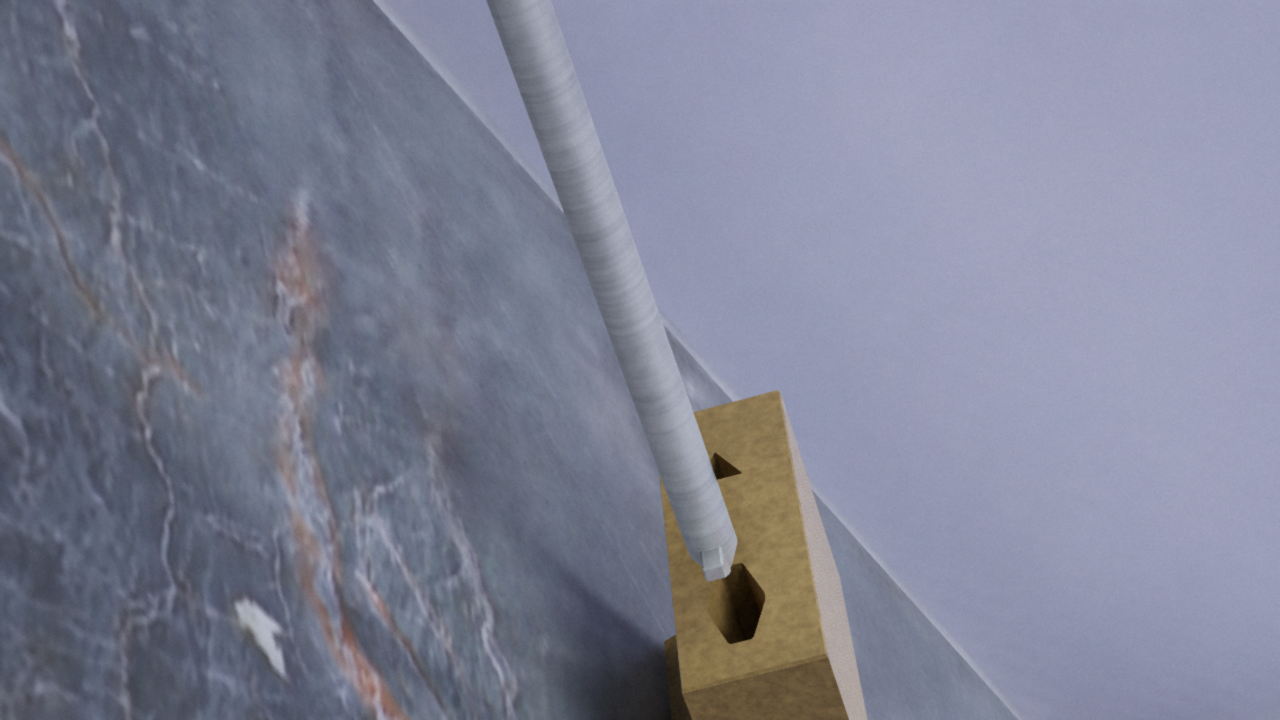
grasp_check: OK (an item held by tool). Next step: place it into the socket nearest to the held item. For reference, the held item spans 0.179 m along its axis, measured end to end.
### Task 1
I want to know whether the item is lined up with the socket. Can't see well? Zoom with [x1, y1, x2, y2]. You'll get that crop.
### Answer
[530, 230, 1020, 720]
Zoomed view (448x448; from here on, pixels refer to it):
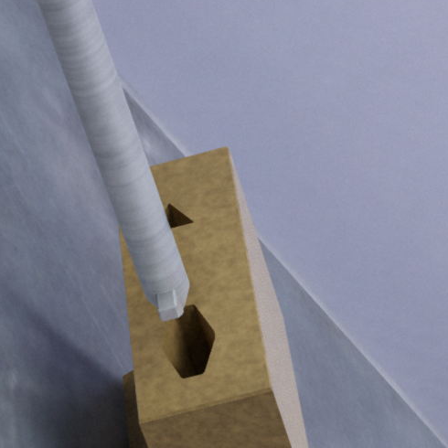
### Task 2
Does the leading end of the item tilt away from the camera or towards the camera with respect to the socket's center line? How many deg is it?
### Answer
towards, 1 degree
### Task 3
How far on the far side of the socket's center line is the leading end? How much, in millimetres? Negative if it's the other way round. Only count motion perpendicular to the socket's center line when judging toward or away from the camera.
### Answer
0
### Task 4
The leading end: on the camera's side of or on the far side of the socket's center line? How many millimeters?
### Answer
0 mm
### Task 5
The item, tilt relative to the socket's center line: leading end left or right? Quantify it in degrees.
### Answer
0 degrees
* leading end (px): (173, 307)
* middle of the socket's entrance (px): (188, 340)
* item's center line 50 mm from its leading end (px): (82, 50)
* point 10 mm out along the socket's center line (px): (171, 295)
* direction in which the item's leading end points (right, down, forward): [0.27, 0.76, 0.58]
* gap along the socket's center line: 7 mm
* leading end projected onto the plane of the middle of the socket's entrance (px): (185, 340)
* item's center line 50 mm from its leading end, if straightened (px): (81, 53)
